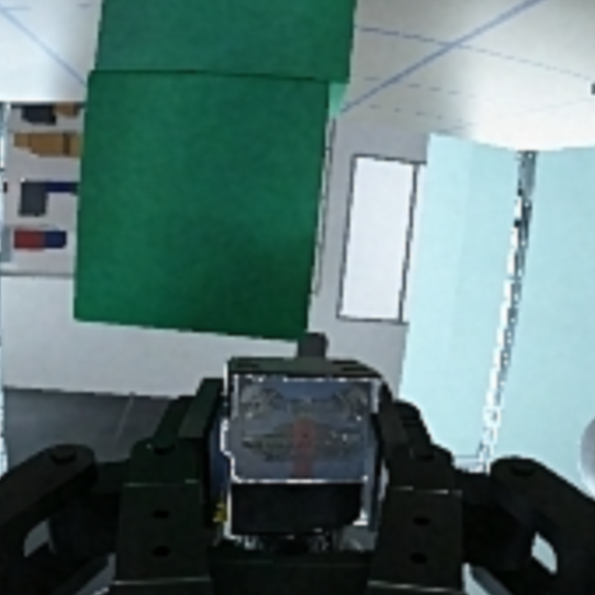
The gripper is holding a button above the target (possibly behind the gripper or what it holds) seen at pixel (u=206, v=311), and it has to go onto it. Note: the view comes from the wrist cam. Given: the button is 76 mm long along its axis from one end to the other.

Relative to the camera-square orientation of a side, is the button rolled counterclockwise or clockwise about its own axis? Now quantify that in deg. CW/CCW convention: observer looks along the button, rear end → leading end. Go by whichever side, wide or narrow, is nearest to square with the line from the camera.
8° clockwise
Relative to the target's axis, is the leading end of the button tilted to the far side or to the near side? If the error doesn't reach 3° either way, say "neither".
far side
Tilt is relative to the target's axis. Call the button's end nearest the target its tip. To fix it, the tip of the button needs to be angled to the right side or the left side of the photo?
It needs to be angled to the right side.
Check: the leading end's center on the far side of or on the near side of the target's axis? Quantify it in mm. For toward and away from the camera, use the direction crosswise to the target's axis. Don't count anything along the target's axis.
Hard to tell from this view: somewhere between 14.0 mm to the near side and 4.0 mm to the far side. A closer look or another angle would help.
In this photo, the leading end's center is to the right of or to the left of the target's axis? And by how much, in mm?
22.8 mm right
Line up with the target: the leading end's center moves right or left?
left
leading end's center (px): [300, 364]
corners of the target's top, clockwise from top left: [70, 321], [137, 288], [309, 303], [307, 344]
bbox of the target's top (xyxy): [70, 288, 309, 344]
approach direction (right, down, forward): [0.09, -0.97, -0.24]
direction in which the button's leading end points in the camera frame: [0.04, -0.99, -0.12]
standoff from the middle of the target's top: 10.6 mm
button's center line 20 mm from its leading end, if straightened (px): [292, 444]
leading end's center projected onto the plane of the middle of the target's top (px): [304, 320]
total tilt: 7°
